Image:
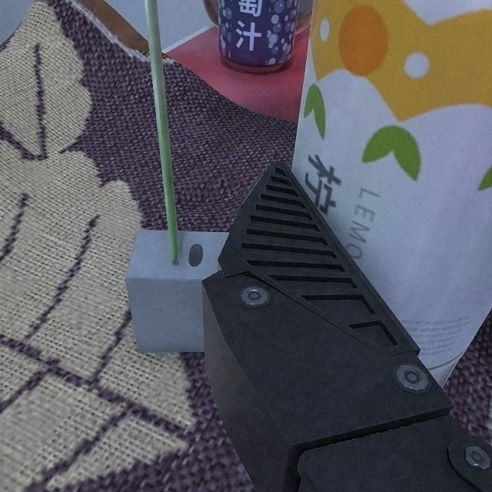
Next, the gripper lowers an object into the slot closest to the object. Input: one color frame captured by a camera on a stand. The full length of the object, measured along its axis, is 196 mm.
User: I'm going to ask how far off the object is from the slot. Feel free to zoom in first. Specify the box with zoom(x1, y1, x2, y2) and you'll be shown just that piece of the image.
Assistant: zoom(110, 170, 240, 300)
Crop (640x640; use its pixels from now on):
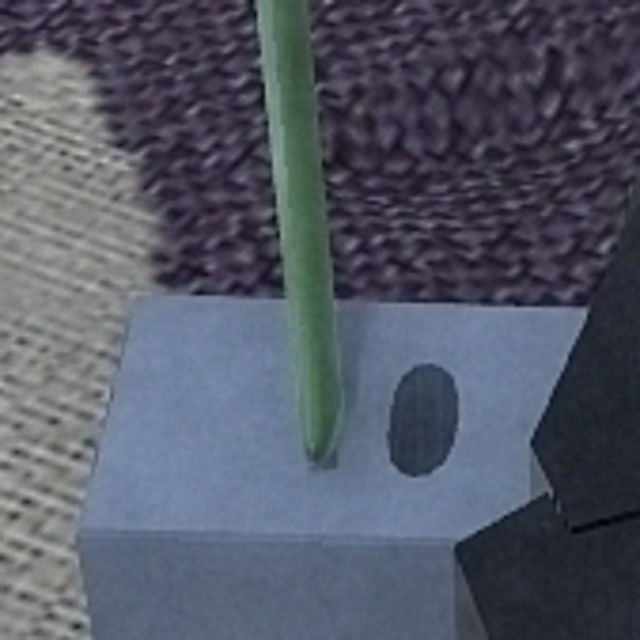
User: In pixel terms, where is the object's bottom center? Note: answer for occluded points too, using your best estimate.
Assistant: [324, 426]
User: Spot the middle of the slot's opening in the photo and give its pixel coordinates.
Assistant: [424, 418]
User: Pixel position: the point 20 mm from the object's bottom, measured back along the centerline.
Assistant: [297, 149]
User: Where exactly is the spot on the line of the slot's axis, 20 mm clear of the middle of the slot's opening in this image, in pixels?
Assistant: [418, 178]
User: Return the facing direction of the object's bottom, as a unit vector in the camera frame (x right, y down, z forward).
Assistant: [0.00, 0.85, 0.52]
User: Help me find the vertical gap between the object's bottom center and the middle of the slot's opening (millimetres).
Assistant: 0.9 mm
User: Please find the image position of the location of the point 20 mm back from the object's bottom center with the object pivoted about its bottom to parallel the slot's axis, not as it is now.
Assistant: [308, 183]
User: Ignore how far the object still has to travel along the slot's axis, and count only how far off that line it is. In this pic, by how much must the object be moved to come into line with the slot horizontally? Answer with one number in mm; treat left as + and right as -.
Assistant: -6.5 mm
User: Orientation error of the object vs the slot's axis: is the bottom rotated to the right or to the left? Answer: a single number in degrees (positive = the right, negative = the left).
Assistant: 2
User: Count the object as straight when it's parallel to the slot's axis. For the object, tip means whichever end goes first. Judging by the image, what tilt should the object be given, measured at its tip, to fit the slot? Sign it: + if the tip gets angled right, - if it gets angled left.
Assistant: -2°
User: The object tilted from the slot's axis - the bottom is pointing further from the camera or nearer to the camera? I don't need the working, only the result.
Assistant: Nearer
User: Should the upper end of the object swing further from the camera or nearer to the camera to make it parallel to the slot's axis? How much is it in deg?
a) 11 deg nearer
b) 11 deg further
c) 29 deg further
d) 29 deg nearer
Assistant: a
